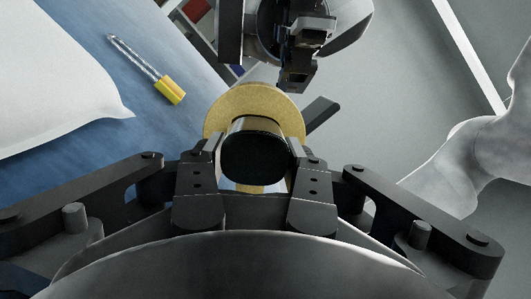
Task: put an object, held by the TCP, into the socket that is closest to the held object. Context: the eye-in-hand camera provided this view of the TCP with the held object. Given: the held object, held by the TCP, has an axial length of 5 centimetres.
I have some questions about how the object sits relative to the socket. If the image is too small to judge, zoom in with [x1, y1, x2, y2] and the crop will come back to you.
[210, 70, 320, 180]
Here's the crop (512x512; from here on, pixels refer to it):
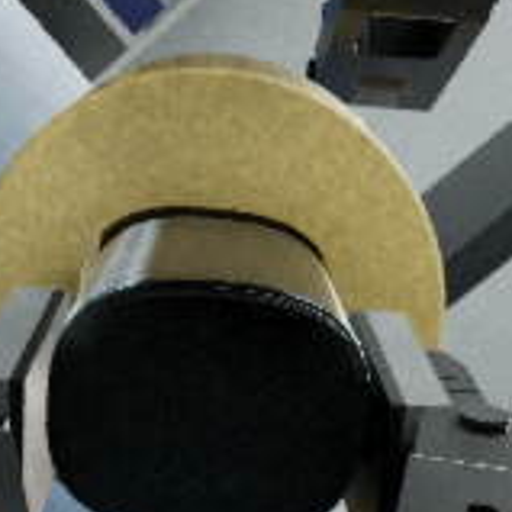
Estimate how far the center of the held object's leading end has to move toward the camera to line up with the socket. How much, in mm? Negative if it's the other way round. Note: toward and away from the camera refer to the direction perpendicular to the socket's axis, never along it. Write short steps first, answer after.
Leading end at (208, 320), socket at (205, 314)
Gap along the axis ≈ 1.9 mm
Pushed straight in, it lands at (209, 317)
Its miss has a component of 1.8 px away from the camera
Scale that way ≈ 6.18 px/mm
Offset = 1.8 / 6.18 = 0.3 mm
So: +0.3
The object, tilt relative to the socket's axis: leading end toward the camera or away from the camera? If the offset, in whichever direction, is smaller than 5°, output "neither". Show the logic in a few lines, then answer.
If it were straight, the object would be seen about 15° from end-on
It's seen about 13° from end-on
Its tail end leans 15 - 13 = 2° toward the camera, so its leading end points away from the camera
So: neither
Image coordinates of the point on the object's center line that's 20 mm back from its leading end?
(208, 352)
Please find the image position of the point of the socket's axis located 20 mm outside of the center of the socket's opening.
(202, 352)
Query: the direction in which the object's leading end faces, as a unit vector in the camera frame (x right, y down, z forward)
[-0.04, -0.26, 0.96]
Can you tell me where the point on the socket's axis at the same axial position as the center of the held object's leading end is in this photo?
(205, 318)
